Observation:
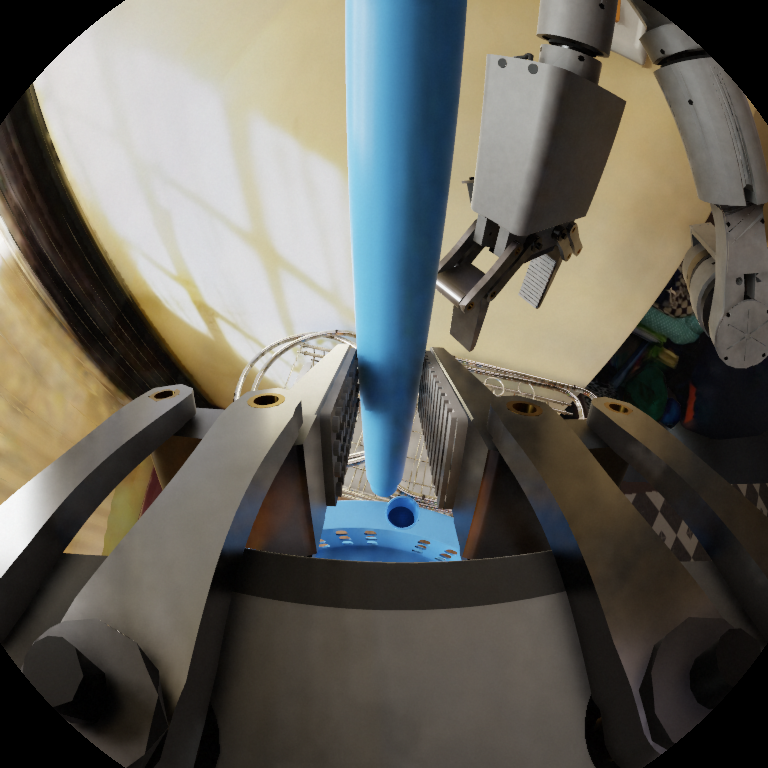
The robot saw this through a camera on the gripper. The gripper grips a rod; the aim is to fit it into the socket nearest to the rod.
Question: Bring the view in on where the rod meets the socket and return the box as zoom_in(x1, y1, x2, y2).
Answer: zoom_in(330, 420, 470, 560)
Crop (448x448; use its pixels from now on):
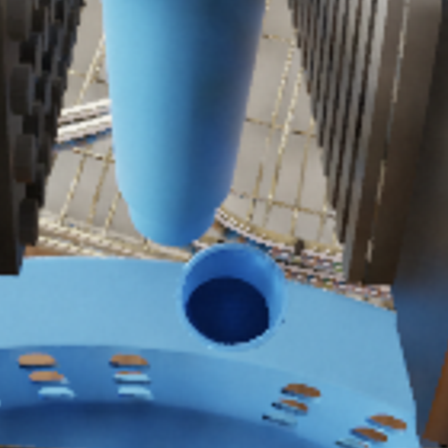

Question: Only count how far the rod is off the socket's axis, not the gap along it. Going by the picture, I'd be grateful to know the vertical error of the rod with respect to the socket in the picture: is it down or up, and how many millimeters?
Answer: Up, 17.1 mm

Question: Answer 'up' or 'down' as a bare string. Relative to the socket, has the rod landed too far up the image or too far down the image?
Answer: up

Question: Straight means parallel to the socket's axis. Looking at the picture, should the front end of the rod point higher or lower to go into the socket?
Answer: higher

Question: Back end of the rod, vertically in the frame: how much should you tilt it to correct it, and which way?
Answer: 5°, down

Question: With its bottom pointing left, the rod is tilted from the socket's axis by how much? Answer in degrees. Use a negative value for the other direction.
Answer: 1

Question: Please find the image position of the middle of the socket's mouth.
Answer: (232, 297)

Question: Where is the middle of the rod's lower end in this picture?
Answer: (172, 206)

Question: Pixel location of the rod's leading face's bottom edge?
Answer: (172, 247)

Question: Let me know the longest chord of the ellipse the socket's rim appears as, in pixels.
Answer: 99

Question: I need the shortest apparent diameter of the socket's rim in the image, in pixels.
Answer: 94

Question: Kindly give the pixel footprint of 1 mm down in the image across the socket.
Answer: 4.9

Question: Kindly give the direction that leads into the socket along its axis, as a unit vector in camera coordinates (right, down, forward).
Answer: [0.00, 0.55, 0.83]

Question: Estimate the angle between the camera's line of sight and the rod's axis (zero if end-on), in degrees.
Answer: 21

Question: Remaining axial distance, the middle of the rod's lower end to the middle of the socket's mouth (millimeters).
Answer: Hard to tell from nearly end-on: about 0 to 18 mm. A look from the side would help.

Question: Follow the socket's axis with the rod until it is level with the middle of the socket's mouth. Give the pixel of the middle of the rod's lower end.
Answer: (173, 215)
